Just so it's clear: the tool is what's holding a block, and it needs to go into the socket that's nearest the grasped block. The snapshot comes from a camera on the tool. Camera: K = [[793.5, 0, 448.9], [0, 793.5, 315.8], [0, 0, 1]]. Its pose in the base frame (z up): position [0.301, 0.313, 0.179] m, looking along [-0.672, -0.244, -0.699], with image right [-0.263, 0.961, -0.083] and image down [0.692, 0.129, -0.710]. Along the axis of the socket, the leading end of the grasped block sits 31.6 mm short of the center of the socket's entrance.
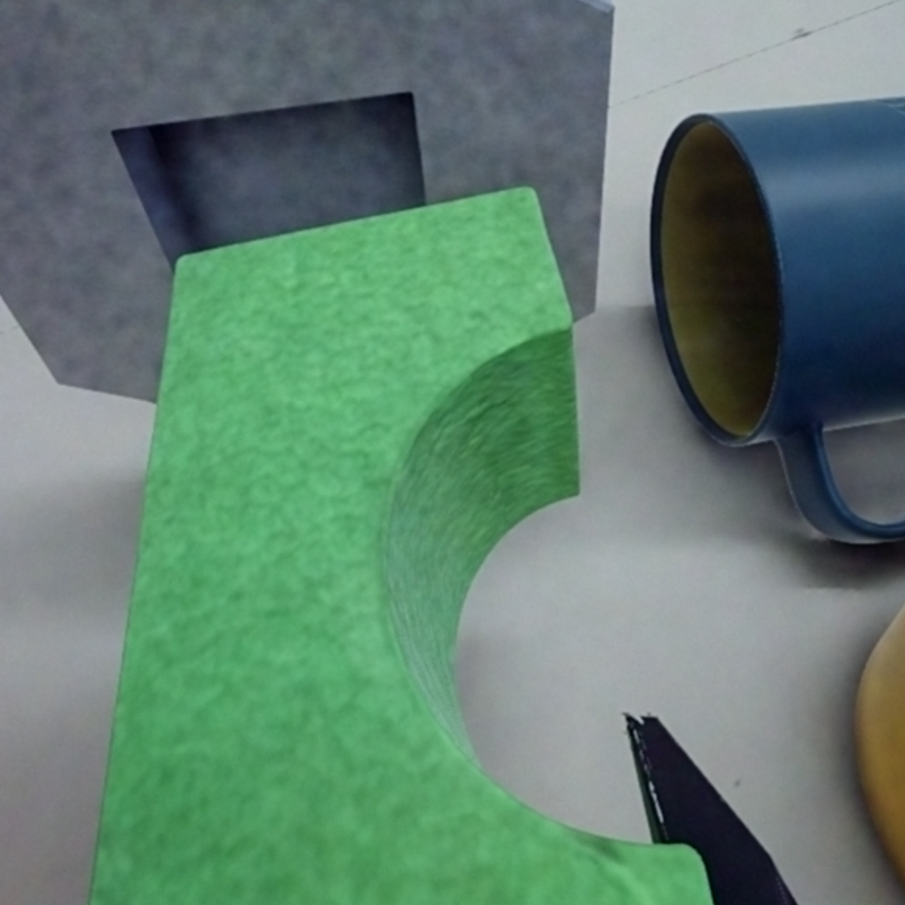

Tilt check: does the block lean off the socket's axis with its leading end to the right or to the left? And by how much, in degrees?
1° left
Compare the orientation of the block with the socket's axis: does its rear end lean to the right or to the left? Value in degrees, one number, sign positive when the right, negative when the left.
+1
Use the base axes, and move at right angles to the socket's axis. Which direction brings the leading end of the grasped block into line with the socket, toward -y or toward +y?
-y
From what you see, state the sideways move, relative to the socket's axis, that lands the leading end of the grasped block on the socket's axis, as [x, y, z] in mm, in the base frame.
[6.3, -16.1, -1.7]
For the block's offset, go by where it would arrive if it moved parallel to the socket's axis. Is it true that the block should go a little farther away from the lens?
Yes
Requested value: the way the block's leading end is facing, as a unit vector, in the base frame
[-0.93, -0.35, 0.14]
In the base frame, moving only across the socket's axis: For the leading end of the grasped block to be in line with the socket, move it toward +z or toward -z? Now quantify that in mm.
2 mm -z
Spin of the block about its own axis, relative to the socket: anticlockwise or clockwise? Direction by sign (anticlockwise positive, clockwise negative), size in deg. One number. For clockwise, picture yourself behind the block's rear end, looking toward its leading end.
+6
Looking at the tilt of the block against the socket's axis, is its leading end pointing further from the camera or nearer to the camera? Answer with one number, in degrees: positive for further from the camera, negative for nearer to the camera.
-8
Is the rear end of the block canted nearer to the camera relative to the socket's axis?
no
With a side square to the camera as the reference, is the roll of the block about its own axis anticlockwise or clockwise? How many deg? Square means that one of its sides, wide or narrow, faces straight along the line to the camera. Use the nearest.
10° anticlockwise
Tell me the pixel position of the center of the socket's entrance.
(293,226)
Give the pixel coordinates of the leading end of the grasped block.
(391,323)
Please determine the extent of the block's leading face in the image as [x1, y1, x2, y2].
[176, 182, 554, 424]
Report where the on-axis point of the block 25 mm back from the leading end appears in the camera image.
(402,462)
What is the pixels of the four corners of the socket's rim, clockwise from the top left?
(109,130), (413,90), (439,301), (198,334)
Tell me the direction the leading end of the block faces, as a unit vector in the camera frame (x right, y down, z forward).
[-0.11, -0.78, 0.61]
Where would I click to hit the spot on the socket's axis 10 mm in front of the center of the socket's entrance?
(292,259)
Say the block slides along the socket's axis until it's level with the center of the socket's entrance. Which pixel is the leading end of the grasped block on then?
(382,207)
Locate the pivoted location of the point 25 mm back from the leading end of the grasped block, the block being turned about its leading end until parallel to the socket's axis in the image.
(401,448)
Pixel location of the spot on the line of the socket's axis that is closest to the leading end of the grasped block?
(287,344)
